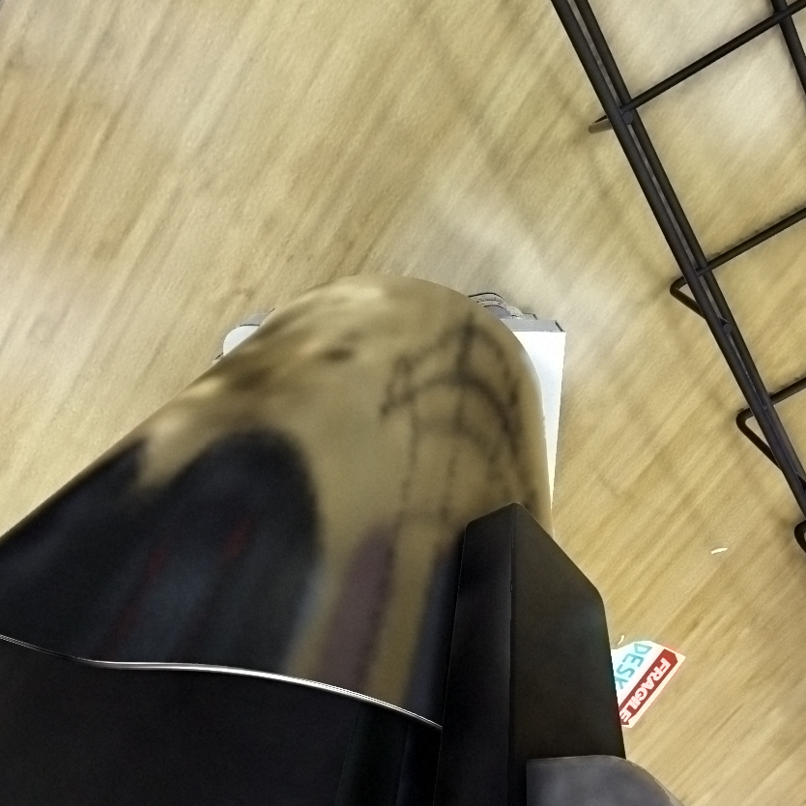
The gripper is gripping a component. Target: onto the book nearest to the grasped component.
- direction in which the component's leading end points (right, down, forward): [0.04, -0.42, 0.91]

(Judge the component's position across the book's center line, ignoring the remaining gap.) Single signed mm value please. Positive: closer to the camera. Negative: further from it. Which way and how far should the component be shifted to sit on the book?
-30
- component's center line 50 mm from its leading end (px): (331, 587)
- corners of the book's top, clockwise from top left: (219, 324), (568, 330), (543, 635), (250, 643)
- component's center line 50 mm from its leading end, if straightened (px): (361, 550)

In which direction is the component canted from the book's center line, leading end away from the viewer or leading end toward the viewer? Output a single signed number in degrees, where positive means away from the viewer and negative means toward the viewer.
-10

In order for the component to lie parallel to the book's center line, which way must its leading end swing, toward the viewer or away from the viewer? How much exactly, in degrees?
away, 10 degrees
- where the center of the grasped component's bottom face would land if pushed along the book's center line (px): (396, 398)
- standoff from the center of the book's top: 11 mm

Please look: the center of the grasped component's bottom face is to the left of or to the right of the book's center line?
left
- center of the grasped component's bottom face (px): (392, 416)
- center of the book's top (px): (399, 497)
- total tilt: 11 degrees
